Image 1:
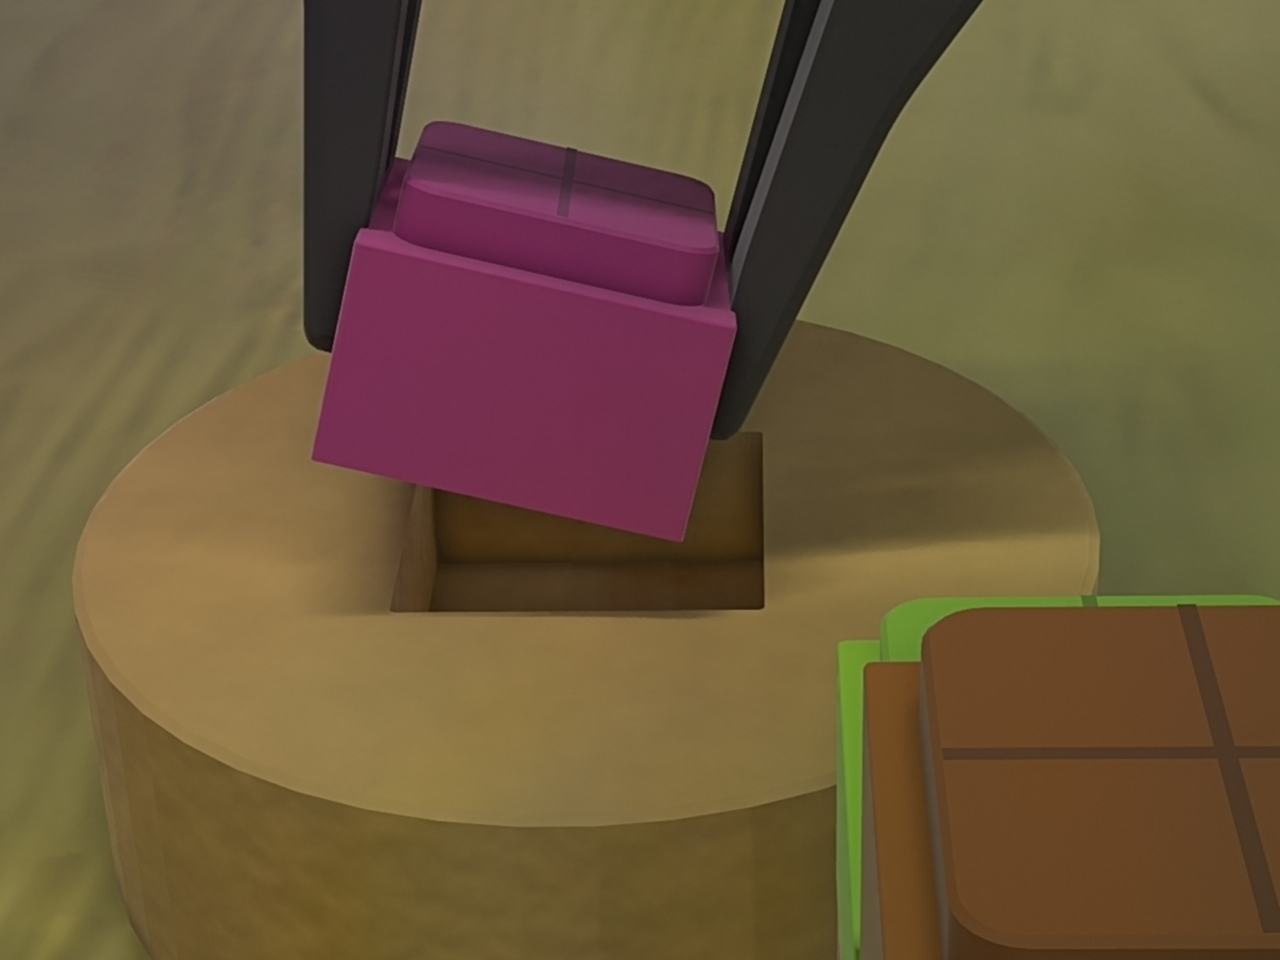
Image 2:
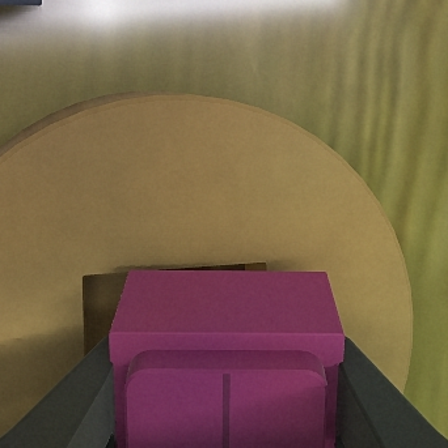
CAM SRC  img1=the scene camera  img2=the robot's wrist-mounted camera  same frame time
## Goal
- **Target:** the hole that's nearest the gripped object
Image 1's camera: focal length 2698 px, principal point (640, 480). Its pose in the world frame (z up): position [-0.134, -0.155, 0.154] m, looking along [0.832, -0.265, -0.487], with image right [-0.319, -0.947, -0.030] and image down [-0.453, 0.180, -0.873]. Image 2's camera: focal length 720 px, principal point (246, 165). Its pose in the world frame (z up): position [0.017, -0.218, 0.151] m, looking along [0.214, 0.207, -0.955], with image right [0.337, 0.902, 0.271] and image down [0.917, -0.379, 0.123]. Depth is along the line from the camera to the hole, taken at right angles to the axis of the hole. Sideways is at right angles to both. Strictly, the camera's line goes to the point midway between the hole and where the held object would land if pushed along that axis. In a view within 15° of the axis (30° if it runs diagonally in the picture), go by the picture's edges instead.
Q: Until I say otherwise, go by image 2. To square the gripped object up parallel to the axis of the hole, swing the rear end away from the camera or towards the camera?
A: Towards
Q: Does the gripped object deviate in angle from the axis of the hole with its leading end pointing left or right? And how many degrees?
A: Right, 17.6°
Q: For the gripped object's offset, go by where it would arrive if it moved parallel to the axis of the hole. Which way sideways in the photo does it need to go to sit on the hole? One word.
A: left
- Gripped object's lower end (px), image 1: (507, 440)
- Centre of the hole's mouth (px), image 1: (585, 517)
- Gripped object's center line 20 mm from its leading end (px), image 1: (556, 227)
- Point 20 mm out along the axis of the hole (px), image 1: (576, 320)
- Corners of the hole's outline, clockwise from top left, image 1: (427, 435), (762, 431), (764, 609), (388, 612)
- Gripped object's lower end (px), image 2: (227, 357)
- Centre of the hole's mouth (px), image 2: (178, 357)
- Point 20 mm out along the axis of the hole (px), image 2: (202, 407)
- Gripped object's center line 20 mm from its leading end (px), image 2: (226, 436)
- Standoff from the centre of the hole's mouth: 9.6 mm
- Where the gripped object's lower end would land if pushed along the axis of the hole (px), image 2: (213, 337)
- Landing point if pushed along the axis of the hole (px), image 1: (513, 534)
